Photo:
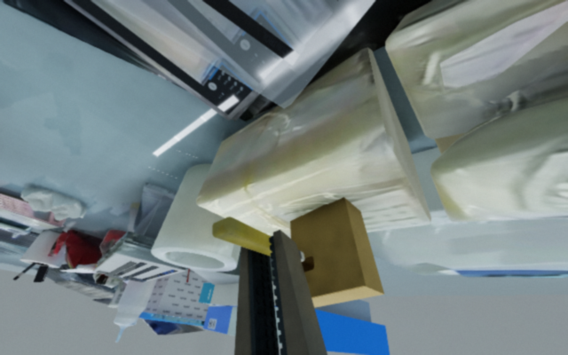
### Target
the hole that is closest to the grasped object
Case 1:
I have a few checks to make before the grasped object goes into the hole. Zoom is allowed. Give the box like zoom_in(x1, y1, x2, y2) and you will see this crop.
zoom_in(280, 210, 380, 310)
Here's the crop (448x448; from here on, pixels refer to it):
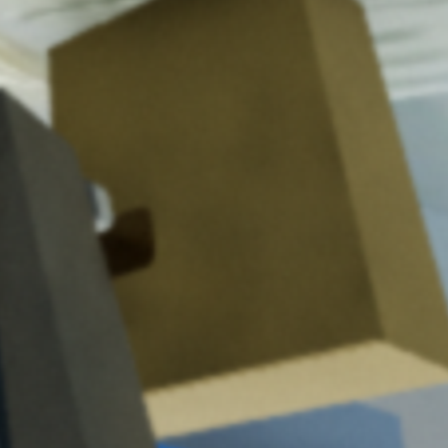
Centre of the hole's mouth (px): (121, 243)
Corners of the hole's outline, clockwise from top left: (89, 224), (150, 203), (156, 264), (92, 284)
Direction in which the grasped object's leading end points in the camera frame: [0.44, 0.45, 0.78]
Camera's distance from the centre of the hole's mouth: 17.2 cm
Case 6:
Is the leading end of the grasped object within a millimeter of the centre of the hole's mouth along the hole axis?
No
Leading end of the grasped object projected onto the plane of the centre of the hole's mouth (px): (126, 233)
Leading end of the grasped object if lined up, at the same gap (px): (80, 226)
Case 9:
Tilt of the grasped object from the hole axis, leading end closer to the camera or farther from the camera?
Farther
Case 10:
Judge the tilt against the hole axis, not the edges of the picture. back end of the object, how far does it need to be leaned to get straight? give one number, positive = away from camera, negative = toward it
+19°
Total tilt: 19 degrees
